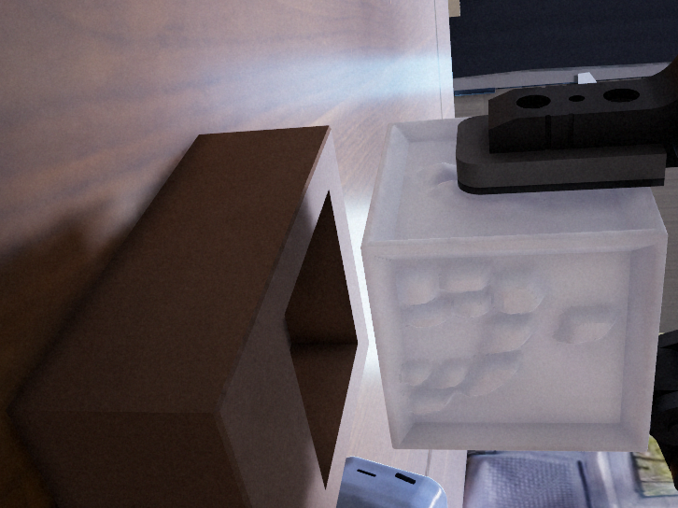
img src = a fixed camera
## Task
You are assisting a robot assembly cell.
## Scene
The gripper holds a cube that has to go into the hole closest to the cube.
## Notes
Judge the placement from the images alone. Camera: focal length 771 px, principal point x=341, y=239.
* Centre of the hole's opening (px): x=327, y=334
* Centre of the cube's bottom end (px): x=389, y=278
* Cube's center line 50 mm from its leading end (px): x=622, y=271
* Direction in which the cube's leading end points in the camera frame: [-0.98, 0.04, 0.20]
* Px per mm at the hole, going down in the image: 3.9
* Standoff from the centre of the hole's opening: 0.020 m
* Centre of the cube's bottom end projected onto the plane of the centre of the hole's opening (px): x=305, y=281
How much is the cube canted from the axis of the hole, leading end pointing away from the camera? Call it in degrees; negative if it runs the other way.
-1
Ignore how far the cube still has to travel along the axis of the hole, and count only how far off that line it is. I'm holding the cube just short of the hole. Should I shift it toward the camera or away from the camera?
I should shift it away from the camera.
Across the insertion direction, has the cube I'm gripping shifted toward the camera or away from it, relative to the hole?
It has shifted toward the camera.
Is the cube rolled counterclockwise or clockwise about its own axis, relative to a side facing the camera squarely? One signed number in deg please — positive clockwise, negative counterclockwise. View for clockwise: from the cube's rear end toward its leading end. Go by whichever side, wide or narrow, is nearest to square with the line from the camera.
-36
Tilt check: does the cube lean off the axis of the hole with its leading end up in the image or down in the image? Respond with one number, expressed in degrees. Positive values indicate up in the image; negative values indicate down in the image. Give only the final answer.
-1
